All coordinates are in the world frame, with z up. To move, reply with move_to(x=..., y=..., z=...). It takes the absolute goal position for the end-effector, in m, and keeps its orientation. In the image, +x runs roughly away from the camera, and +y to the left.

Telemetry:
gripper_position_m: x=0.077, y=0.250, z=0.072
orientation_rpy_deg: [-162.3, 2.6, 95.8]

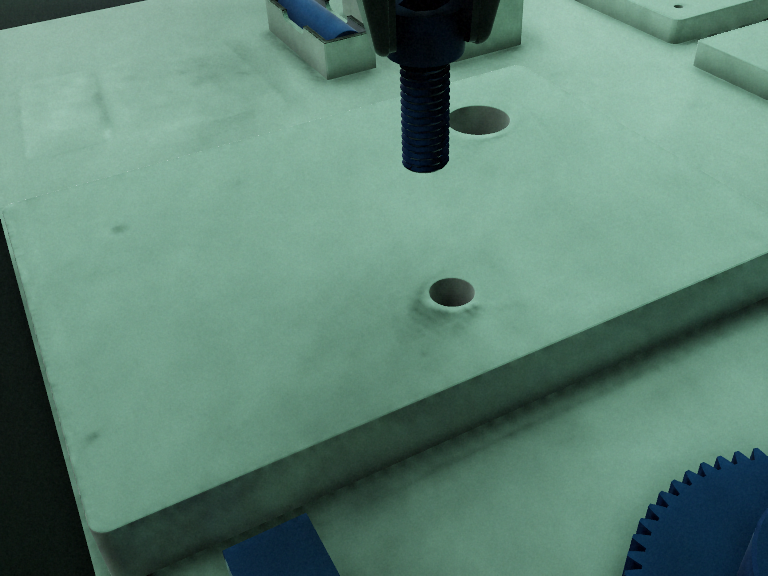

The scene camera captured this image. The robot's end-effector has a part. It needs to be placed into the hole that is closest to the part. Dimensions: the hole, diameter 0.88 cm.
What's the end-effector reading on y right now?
0.250 m
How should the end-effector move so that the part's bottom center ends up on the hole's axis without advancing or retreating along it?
move_to(x=0.078, y=0.245, z=0.072)
